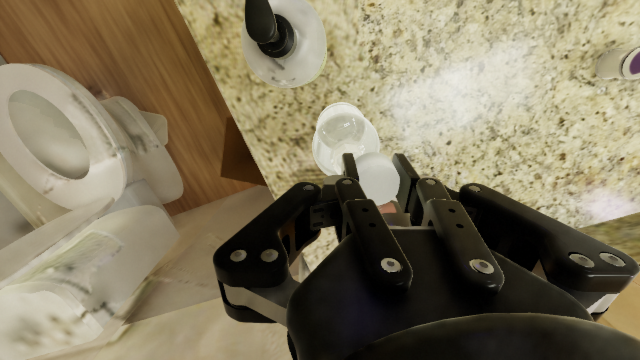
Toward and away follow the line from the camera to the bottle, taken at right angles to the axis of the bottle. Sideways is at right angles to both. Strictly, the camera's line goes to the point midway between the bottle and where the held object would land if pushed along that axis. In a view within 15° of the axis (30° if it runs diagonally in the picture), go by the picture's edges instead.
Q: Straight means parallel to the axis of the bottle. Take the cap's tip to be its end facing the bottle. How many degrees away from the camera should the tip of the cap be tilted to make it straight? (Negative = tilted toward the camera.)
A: 7°
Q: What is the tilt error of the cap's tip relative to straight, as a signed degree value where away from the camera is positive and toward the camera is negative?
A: -7°
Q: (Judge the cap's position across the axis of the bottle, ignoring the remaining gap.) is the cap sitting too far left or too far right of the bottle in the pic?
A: too far right
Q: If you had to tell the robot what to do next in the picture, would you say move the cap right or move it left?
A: I'd say move it left.
